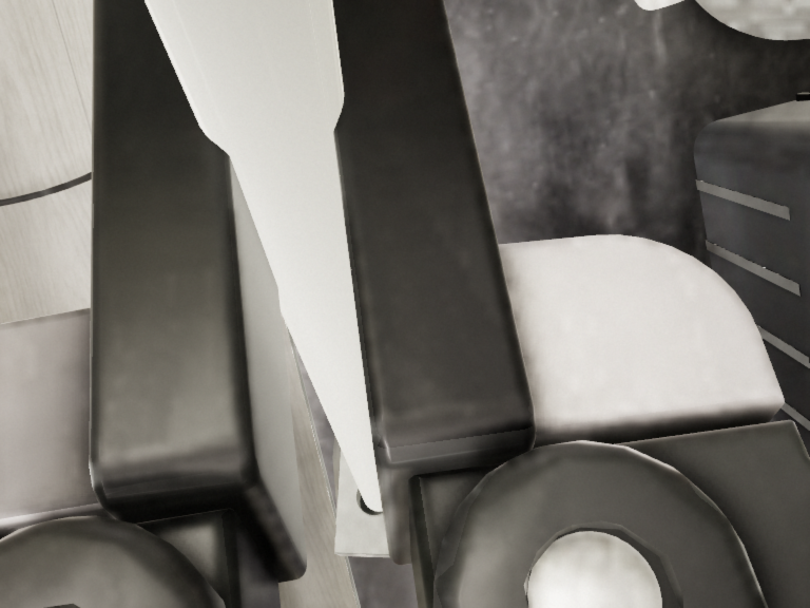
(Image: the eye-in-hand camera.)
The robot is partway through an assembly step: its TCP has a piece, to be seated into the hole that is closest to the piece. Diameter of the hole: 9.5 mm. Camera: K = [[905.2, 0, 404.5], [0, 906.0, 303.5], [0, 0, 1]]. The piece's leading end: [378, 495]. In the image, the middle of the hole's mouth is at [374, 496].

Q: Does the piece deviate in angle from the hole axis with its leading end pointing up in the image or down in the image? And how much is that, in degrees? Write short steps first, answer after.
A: Leading end at [378, 495]
50 mm back along its center line: [370, 465]
If it were straight, that would be at [366, 469]
The difference has a component of 3.7 px up in the image
At about 5.26 px/mm, that's 3.7 / 5.26 = 0.7 mm
Its tail end leans asin(0.7 / 50) = 1° that way, so its leading end points down in the image
So: 1 degree down

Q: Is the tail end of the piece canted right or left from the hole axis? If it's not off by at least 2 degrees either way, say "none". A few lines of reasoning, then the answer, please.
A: Leading end at [378, 495]
50 mm back along its center line: [370, 465]
If it were straight, that would be at [366, 469]
The difference has a component of 4.7 px right
At about 5.21 px/mm, that's 4.7 / 5.21 = 0.9 mm
Its tail end leans asin(0.9 / 50) = 1° that way, so its leading end points left
So: none

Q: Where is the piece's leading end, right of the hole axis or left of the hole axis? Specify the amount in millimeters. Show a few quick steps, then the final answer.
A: Leading end at [378, 495], hole at [374, 496]
Gap along the axis ≈ 16.2 mm
Pushed straight in, it lands at [381, 501]
Its miss has a component of 7.5 px right
Scale that way ≈ 3.82 px/mm
Offset = 7.5 / 3.82 = 2.0 mm
So: 2.0 mm right

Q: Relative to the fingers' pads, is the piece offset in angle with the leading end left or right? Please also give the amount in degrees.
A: 1 degree right

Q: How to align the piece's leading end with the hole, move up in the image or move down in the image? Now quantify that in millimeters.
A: 1.2 mm up
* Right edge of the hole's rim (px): [392, 496]
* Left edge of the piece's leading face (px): [362, 495]
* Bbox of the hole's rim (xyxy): [356, 478, 392, 515]
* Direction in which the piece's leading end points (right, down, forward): [0.00, 0.31, 0.95]
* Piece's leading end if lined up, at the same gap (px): [370, 490]
